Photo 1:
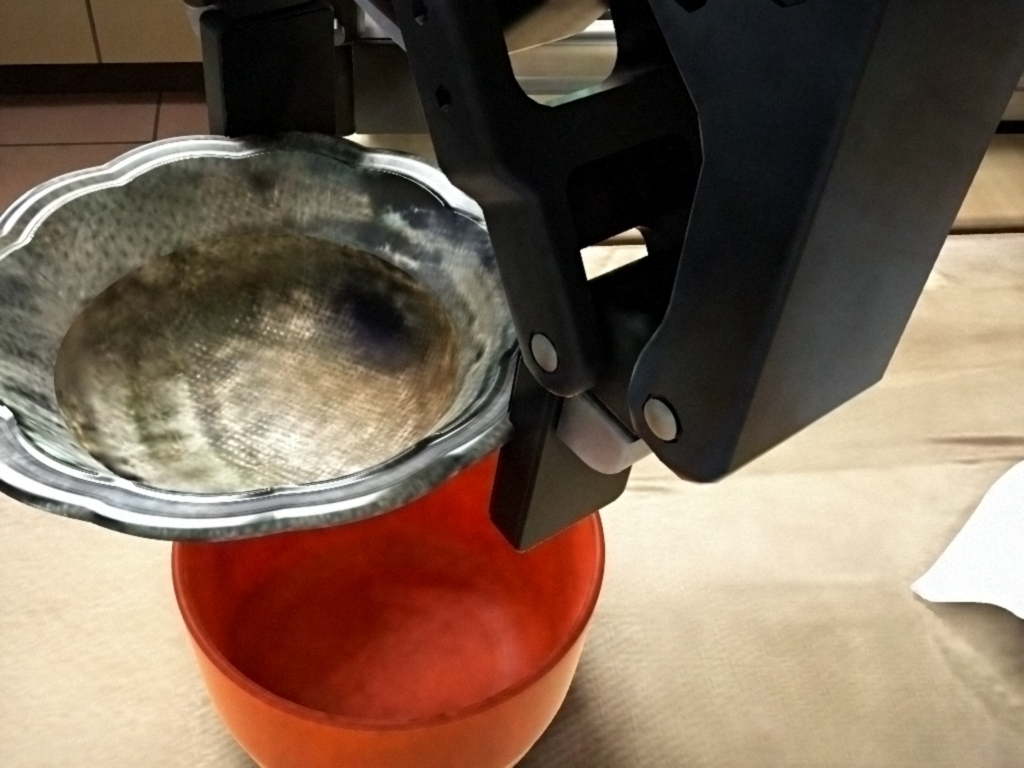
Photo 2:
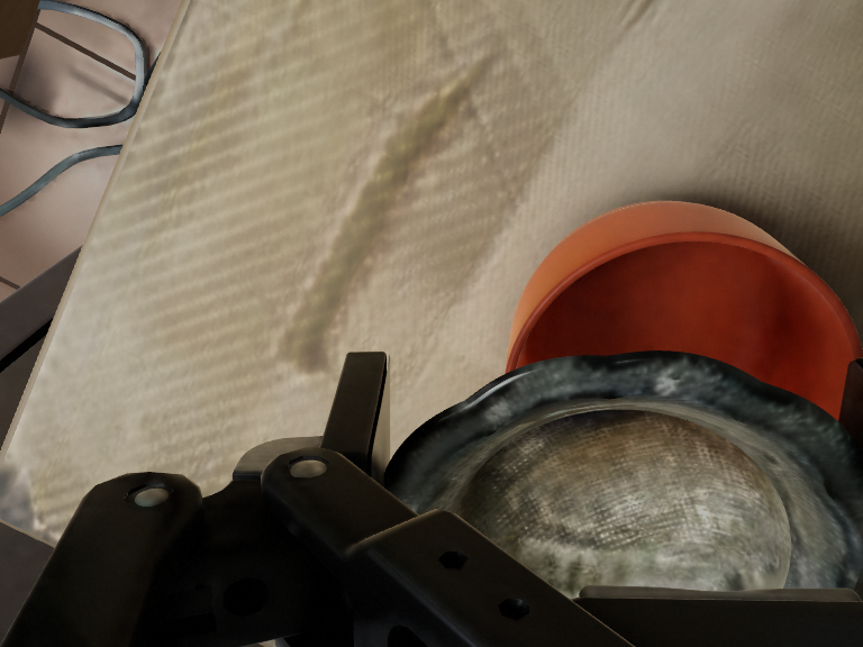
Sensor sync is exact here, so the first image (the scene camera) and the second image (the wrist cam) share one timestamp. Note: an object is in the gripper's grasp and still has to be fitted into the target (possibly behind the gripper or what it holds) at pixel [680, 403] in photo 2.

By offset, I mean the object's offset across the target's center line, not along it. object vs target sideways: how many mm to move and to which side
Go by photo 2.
19.4 mm, right

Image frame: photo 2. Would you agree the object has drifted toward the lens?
No

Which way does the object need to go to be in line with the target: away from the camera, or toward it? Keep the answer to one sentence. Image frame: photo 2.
It needs to go toward the camera.
